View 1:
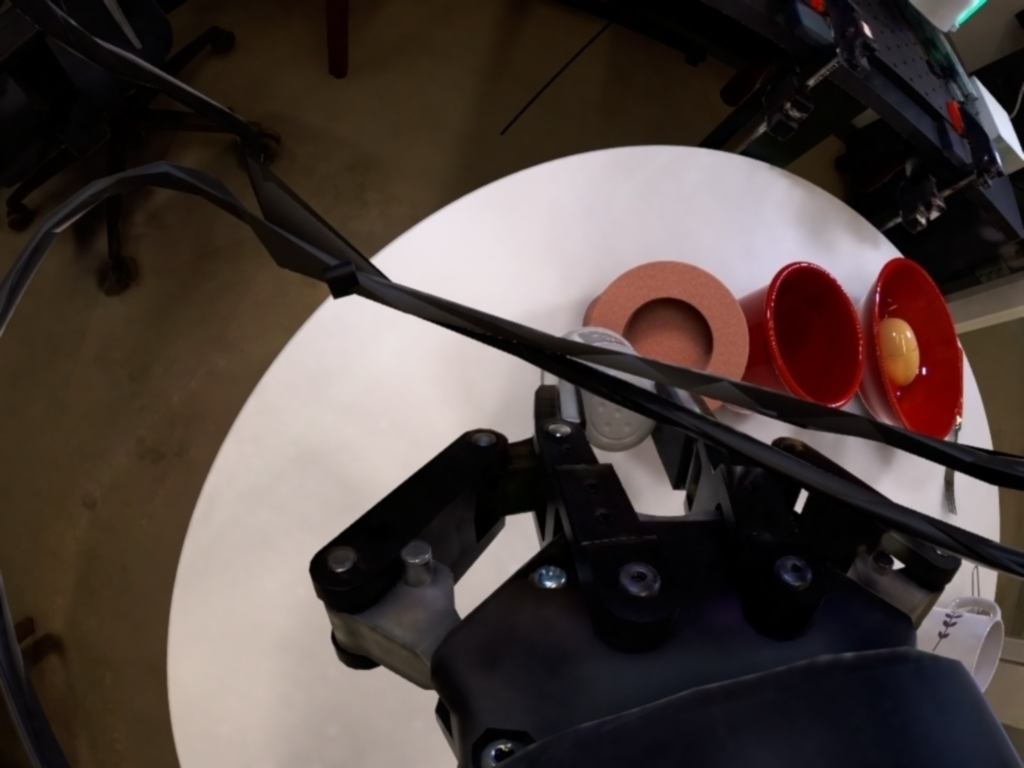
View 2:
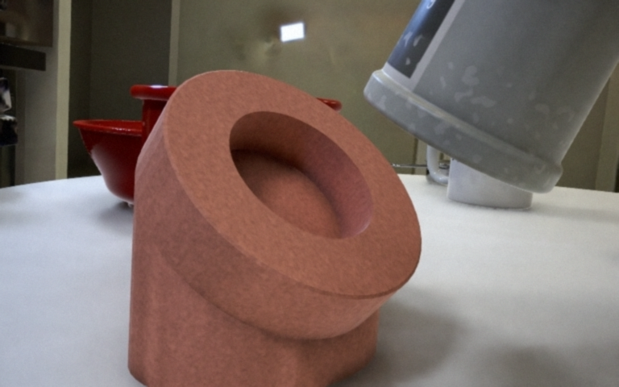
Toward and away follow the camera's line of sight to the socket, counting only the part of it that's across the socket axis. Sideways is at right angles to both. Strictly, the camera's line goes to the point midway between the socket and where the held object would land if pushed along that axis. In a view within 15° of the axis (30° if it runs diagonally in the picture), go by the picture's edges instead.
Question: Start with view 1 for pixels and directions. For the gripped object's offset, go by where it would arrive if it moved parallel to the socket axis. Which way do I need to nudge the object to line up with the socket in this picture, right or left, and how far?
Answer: Right, 31 mm
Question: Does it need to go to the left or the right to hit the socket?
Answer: right
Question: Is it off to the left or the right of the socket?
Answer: left
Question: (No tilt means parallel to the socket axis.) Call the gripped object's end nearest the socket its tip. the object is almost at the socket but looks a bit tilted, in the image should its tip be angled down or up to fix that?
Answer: its tip should be angled up.
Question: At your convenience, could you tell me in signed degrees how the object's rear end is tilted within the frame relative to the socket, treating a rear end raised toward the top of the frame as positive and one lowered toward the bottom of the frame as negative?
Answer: +4°
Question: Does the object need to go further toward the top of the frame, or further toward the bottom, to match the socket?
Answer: Further toward the top
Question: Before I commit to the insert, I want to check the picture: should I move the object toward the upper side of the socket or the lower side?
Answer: Move it toward the upper side in the picture.
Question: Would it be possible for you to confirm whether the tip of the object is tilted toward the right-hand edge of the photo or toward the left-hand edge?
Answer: It is tilted toward the left-hand edge.
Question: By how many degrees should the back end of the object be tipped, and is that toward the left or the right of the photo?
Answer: 20°, toward the left.
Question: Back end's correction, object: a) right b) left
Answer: b
